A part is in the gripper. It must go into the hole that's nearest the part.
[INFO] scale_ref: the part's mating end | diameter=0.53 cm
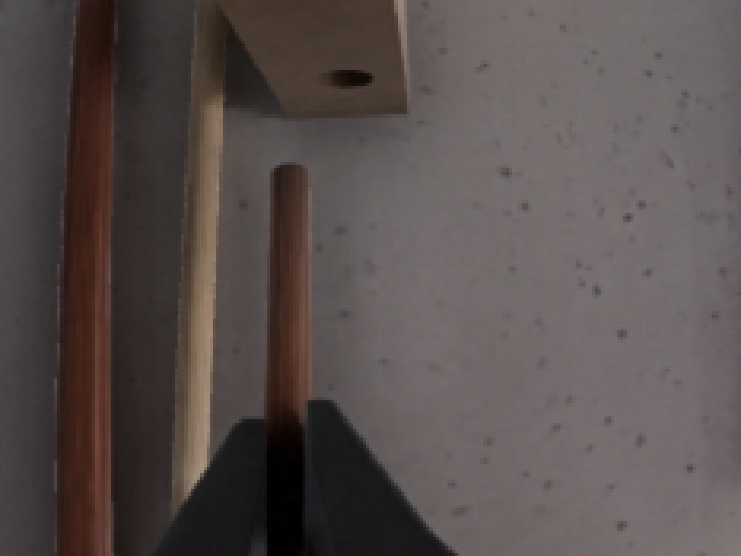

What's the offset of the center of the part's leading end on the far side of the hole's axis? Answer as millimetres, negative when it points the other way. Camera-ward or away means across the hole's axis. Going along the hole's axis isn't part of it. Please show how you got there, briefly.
Leading end at (289, 166), hole at (345, 79)
Gap along the axis ≈ 12.5 mm
Pushed straight in, it lands at (290, 67)
Its miss has a component of 11.7 px closer to the camera
Scale that way ≈ 2.59 px/mm
Offset = 11.7 / 2.59 = 4.5 mm
Final answer: -4.5
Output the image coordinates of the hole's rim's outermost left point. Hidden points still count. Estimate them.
(317, 79)
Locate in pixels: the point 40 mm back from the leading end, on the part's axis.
(285, 505)
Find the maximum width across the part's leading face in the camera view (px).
40 px
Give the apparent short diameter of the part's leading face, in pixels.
9 px
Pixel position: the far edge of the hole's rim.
(345, 87)
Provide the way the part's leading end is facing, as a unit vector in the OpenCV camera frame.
[0.02, -0.97, 0.26]
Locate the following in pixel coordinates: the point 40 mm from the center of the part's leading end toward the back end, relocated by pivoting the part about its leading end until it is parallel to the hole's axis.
(284, 504)
